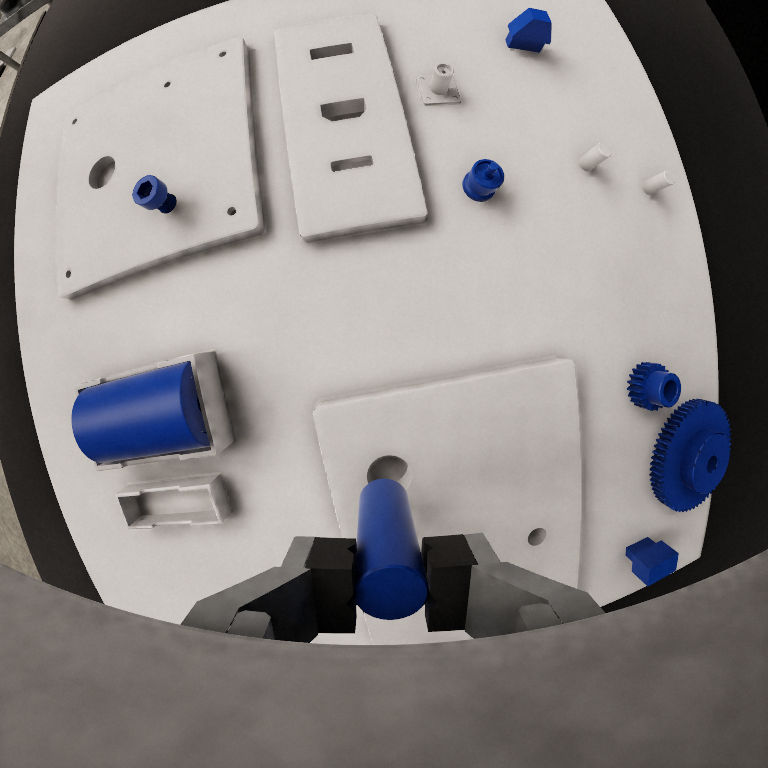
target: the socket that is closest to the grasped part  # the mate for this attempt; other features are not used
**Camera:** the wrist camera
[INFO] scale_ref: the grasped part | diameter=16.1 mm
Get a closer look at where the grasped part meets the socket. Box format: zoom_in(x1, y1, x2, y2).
zoom_in(310, 440, 510, 640)
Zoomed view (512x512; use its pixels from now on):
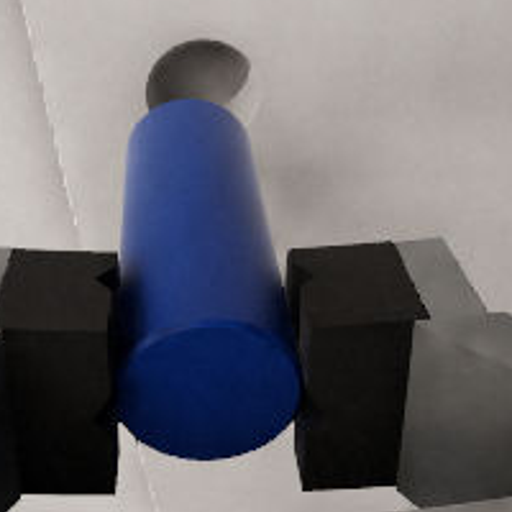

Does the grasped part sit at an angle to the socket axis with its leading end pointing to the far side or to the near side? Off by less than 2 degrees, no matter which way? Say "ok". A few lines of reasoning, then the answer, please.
If it were straight, the grasped part would be seen about 25° from end-on
It's seen about 25° from end-on
Its tail end leans 25 - 25 = 0°
Answer: ok

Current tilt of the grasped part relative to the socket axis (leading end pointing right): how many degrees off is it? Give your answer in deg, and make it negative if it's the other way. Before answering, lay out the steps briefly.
Leading end at [188, 154]
30 mm back along its center line: [199, 279]
If it were straight, that would be at [199, 277]
The difference has a component of 0.7 px left
At about 10.01 px/mm, that's 0.7 / 10.01 = 0.1 mm
Its tail end leans asin(0.1 / 30) = 0° that way
Answer: 0

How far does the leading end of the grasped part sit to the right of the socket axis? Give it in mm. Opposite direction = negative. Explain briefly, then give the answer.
Leading end at [188, 154], socket at [203, 93]
Gap along the axis ≈ 21.0 mm
Pushed straight in, it lands at [183, 96]
Its miss has a component of 19.8 px left
Scale that way ≈ 6.73 px/mm
Offset = 19.8 / 6.73 = 2.9 mm
Answer: -2.9

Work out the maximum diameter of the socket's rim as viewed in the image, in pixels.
114

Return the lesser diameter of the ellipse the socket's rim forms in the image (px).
104
